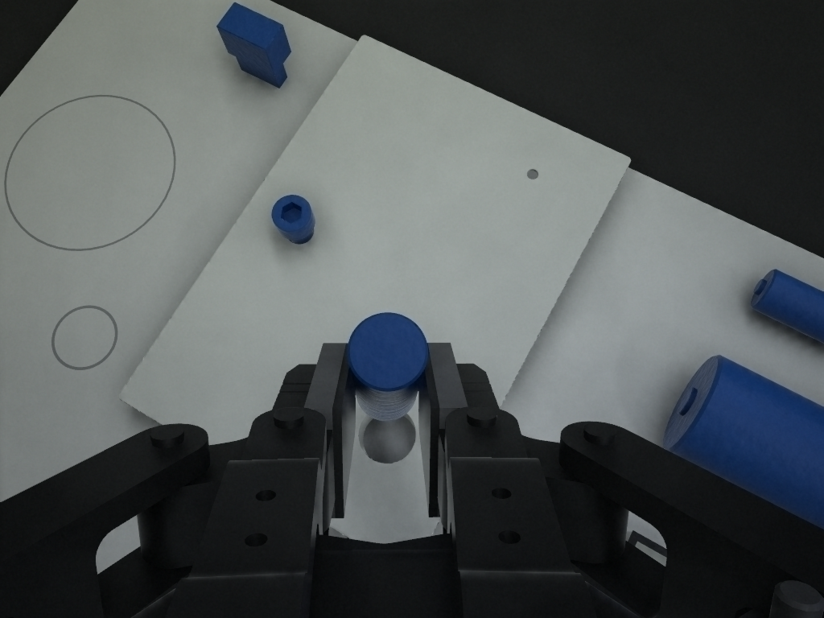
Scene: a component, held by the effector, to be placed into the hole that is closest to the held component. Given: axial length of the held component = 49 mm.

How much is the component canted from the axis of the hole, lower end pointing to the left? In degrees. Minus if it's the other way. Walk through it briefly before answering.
Lower end at [386, 390]
30 mm back along its center line: [387, 368]
If it were straight, that would be at [376, 366]
The difference has a component of 10.3 px to the right
At about 4.52 px/mm, that's 10.3 / 4.52 = 2.3 mm
Its tail end leans asin(2.3 / 30) = 4° that way, so its lower end points to the left
Answer: +4
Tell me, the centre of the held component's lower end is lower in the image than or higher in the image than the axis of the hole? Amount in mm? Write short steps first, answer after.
Lower end at [386, 390], hole at [387, 434]
Gap along the axis ≈ 30.2 mm
Pushed straight in, it lands at [393, 408]
Its miss has a component of 25.5 px toward the top of the picture
Scale that way ≈ 3.35 px/mm
Offset = 25.5 / 3.35 = 7.6 mm
Answer: Higher, 7.6 mm
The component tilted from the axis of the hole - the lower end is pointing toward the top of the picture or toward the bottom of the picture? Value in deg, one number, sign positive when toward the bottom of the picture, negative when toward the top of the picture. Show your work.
Lower end at [386, 390]
30 mm back along its center line: [387, 368]
If it were straight, that would be at [376, 366]
The difference has a component of 2.4 px toward the bottom of the picture
At about 4.45 px/mm, that's 2.4 / 4.45 = 0.5 mm
Its tail end leans asin(0.5 / 30) = 1° that way, so its lower end points toward the top of the picture
Answer: -1
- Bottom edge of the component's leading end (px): [386, 421]
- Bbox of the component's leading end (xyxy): [355, 361, 416, 421]
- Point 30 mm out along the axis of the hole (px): [379, 420]
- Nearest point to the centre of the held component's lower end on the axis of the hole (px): [379, 420]
